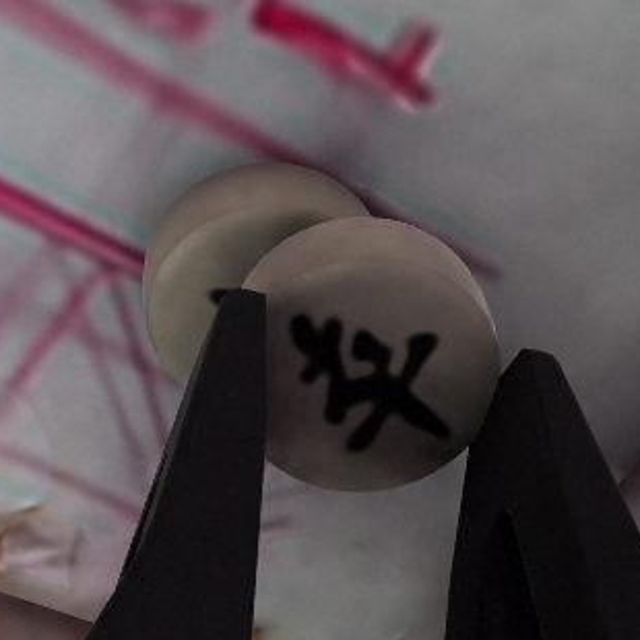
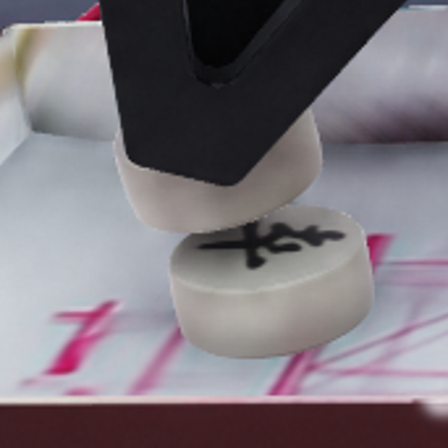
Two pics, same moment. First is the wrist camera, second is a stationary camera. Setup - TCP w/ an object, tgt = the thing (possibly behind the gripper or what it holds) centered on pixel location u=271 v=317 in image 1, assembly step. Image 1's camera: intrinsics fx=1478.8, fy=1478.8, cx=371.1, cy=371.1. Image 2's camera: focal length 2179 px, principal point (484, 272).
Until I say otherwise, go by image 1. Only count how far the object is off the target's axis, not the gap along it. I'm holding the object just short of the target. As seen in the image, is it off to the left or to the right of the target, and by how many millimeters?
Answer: To the right, 8.5 mm

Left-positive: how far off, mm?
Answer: -8.5 mm

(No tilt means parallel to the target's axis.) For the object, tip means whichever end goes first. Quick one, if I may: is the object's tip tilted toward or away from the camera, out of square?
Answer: Away
